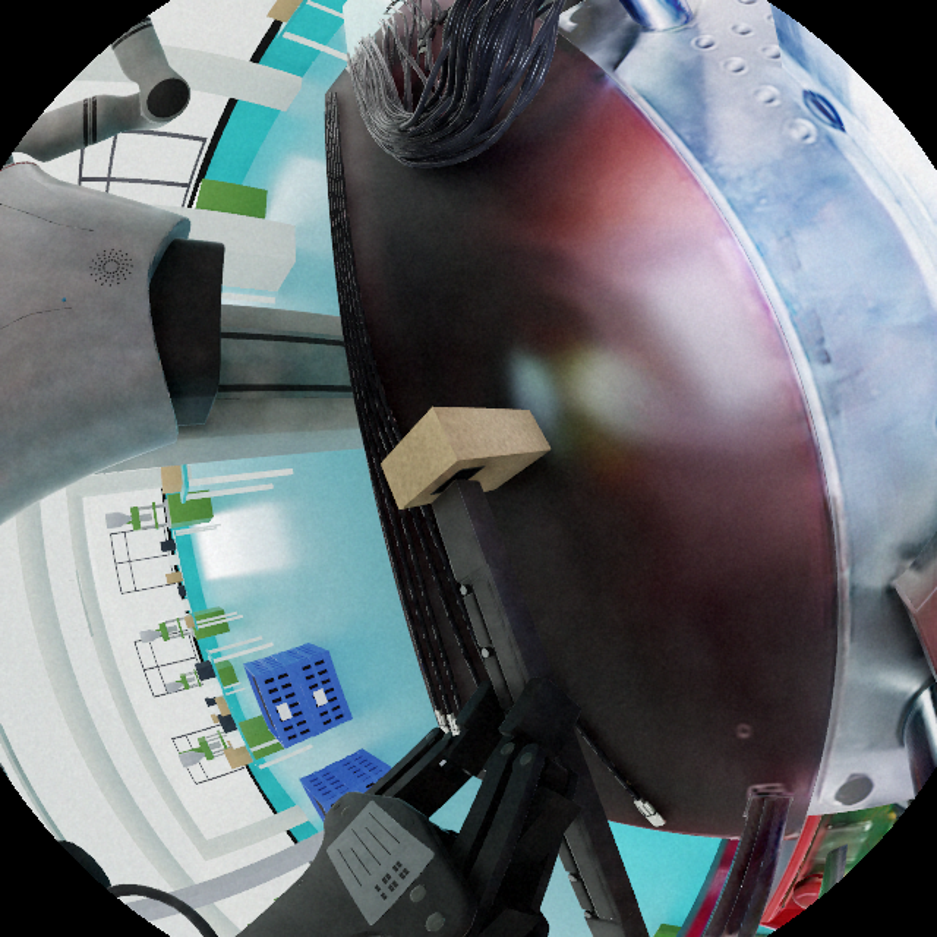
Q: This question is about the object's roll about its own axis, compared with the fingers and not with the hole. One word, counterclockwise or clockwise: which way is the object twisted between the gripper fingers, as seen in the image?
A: clockwise

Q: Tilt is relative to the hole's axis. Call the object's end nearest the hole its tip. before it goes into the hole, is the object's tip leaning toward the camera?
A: no

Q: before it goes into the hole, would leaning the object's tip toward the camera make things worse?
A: no

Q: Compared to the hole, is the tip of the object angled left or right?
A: Right.

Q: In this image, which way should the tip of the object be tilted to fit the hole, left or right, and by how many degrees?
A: Left, 5 degrees

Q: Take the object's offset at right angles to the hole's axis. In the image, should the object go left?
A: No

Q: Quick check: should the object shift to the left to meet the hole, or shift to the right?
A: It should shift to the right.
